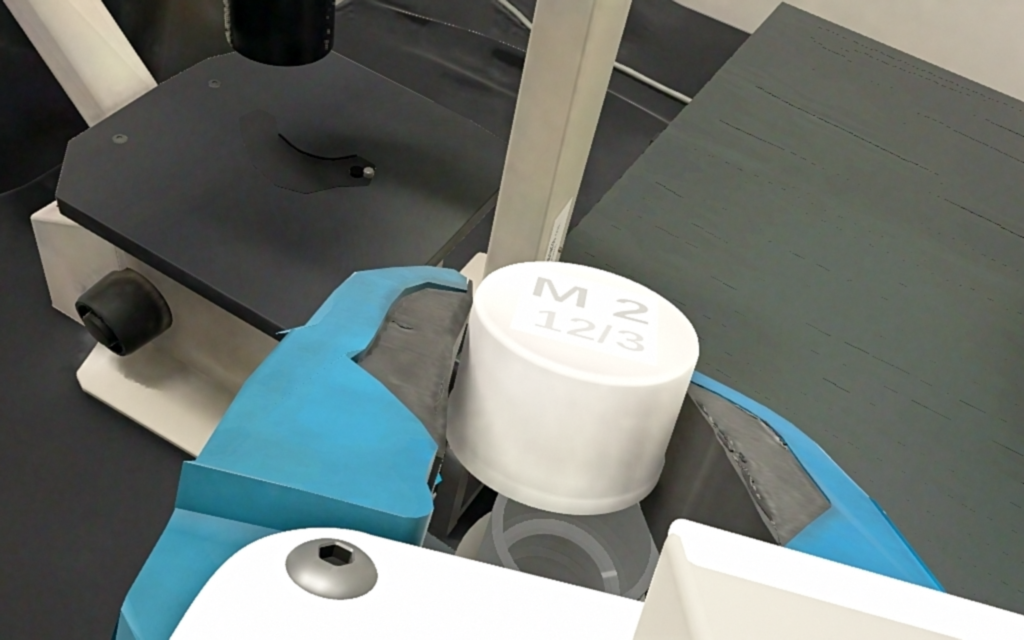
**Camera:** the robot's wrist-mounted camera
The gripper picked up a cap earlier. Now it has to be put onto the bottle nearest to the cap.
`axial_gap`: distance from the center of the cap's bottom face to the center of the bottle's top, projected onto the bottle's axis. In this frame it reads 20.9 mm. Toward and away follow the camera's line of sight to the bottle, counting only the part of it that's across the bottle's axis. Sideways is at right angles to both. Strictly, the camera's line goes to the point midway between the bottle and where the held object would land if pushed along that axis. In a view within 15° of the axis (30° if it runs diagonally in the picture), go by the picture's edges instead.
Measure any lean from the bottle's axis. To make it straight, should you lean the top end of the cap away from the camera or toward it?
toward
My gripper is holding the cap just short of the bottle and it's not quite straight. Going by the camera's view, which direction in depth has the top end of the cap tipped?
Away from the camera
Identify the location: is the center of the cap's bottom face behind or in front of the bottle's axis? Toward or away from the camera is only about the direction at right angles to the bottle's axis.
Behind
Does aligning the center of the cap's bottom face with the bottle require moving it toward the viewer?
Yes
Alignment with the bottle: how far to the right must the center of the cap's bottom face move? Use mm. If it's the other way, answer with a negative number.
+11.4
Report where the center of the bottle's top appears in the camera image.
(577,530)
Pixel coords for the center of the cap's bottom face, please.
(553,436)
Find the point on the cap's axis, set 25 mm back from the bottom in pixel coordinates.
(585,322)
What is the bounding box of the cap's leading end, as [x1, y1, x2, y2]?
[444, 373, 661, 514]
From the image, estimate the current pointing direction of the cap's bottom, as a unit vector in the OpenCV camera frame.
[-0.20, 0.85, 0.49]
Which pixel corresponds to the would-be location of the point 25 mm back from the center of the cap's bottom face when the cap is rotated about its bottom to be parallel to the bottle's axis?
(586,350)
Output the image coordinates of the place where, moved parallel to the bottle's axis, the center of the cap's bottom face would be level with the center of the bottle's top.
(531,494)
